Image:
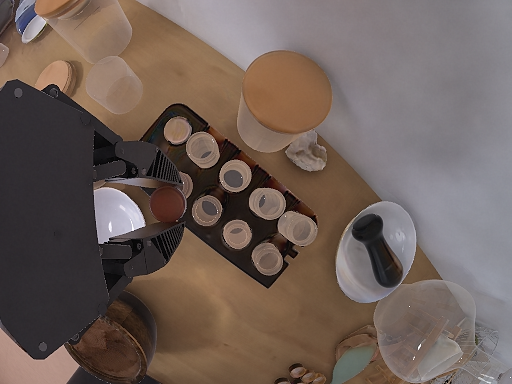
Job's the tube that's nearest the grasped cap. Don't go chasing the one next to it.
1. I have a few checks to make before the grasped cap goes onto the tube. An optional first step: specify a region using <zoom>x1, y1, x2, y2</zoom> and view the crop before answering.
<zoom>110, 150, 220, 260</zoom>
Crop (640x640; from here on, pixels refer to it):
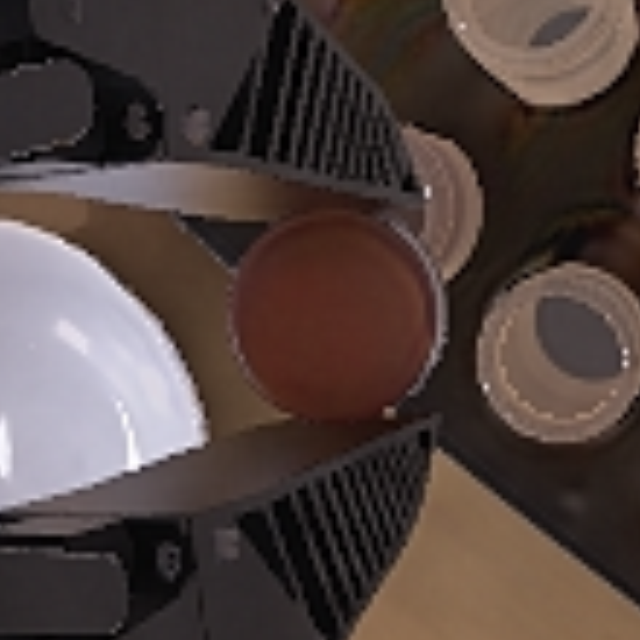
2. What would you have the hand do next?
Tilt the grasped cap's rear end 7° left, pivoting on its leading end. Shift the grasped cap 1.2 mm left and 15.4 mm up in the image. Then guide it straight on.
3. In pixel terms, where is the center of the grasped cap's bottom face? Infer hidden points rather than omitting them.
[344, 311]
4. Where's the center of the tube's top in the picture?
[359, 206]
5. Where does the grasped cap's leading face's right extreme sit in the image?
[449, 311]
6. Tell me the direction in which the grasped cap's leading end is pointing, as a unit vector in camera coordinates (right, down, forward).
[-0.24, 0.00, 0.97]
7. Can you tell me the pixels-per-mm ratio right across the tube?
6.1
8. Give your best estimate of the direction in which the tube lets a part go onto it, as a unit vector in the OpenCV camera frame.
[-0.13, -0.01, 0.99]
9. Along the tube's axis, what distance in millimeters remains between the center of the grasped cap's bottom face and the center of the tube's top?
Hard to tell from nearly end-on: probably 7 to 29 mm. A side view would settle it.
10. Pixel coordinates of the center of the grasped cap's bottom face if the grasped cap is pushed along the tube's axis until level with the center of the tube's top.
[367, 305]
